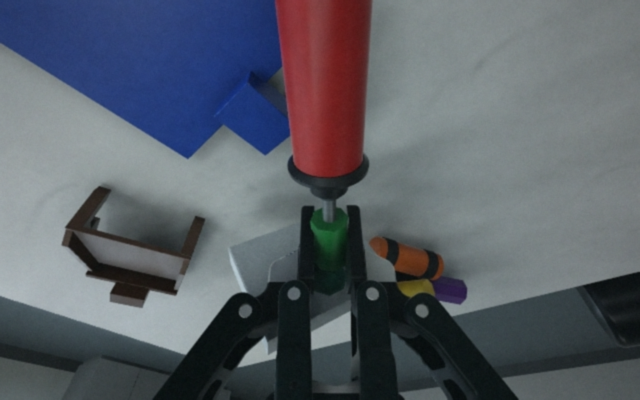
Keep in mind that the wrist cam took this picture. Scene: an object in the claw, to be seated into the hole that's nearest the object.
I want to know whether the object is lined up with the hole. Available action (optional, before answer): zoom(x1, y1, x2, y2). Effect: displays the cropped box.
zoom(230, 190, 410, 370)
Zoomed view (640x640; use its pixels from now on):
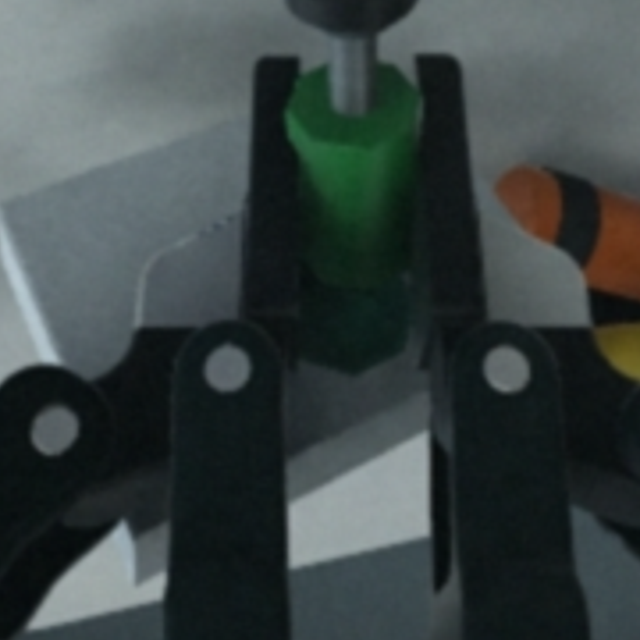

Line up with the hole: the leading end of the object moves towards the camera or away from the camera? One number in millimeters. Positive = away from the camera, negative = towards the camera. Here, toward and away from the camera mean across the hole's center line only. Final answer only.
-0.4

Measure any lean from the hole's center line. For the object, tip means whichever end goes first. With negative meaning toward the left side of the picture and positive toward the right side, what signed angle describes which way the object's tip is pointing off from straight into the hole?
+10°

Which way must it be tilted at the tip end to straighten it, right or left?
left

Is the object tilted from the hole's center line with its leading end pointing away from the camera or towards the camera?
Towards

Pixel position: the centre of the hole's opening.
(342, 303)

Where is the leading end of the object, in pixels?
(358, 242)

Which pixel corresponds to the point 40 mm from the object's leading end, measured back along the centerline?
(352, 26)

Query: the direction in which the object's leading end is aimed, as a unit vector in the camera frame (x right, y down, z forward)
[0.04, 0.76, 0.64]

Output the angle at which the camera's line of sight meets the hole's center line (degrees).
31 degrees

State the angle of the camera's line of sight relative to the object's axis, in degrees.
39 degrees

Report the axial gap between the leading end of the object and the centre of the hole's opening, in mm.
16.4 mm

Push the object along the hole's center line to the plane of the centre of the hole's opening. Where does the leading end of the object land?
(342, 301)
